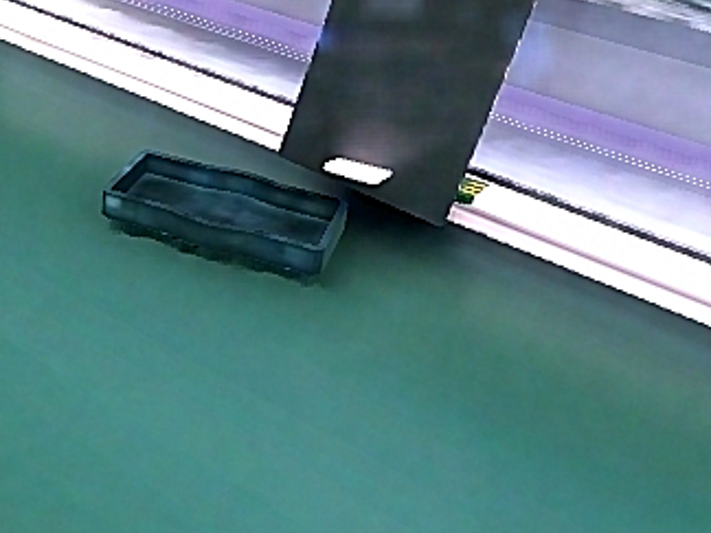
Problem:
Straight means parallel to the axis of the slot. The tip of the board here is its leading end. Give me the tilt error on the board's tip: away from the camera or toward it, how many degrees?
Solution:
Toward the camera, 13°
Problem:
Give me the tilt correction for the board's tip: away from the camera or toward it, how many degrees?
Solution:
Away from the camera, 13°
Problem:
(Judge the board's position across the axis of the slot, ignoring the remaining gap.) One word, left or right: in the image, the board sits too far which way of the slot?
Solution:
right
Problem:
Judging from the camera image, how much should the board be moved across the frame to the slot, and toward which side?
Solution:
22.9 mm toward the left
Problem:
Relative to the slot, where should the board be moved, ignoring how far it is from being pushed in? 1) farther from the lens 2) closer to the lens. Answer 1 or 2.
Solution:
2
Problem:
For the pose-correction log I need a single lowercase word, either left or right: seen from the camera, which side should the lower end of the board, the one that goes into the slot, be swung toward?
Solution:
right
